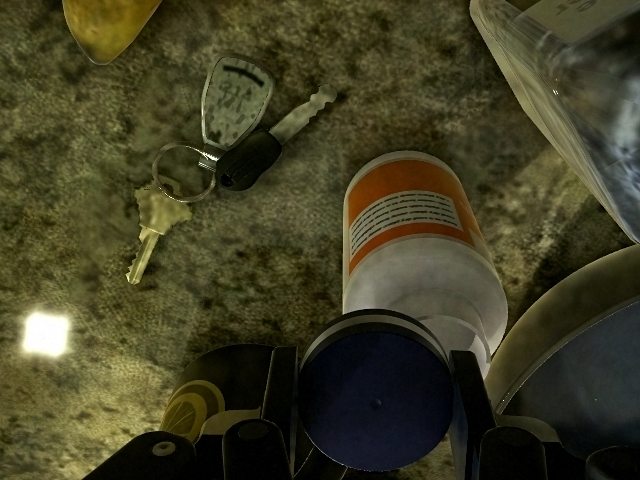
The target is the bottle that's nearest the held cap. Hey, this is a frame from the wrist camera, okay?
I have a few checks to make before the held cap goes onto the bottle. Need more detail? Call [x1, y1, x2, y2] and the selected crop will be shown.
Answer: [200, 130, 550, 480]
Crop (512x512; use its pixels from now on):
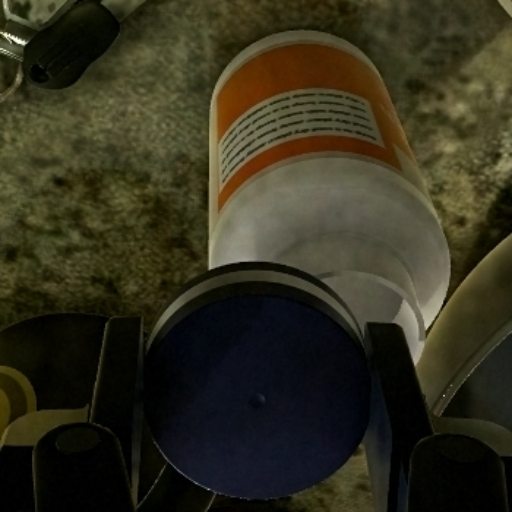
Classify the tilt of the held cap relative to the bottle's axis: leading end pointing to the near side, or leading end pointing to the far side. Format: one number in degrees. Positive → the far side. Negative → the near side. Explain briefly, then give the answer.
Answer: If it were straight, the held cap would be seen about 40° from end-on
It's seen about 28° from end-on
Its rear end leans 40 - 28 = 12° to the near side, so its leading end points to the far side
=> 12
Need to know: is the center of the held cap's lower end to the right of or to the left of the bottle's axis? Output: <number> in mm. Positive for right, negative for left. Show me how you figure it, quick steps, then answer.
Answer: Leading end at (254, 362), bottle at (340, 340)
Gap along the axis ≈ 8.1 mm
Pushed straight on, it lands at (252, 334)
Its miss has a component of 86.8 px left
Scale that way ≈ 5.32 px/mm
Offset = 86.8 / 5.32 = 16.3 mm
=> -16.3
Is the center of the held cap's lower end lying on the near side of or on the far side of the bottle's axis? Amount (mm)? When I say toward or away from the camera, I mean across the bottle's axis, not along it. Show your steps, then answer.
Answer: Leading end at (254, 362), bottle at (340, 340)
Gap along the axis ≈ 8.1 mm
Pushed straight on, it lands at (252, 334)
Its miss has a component of 14.3 px to the near side
Scale that way ≈ 4.22 px/mm
Offset = 14.3 / 4.22 = 3.4 mm
=> near side, 3.4 mm
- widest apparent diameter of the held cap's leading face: 222 px
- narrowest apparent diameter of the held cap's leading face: 198 px
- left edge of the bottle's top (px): (256, 348)
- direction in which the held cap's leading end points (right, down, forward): [0.04, -0.28, 0.96]
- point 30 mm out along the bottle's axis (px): (362, 457)
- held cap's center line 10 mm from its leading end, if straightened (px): (256, 400)
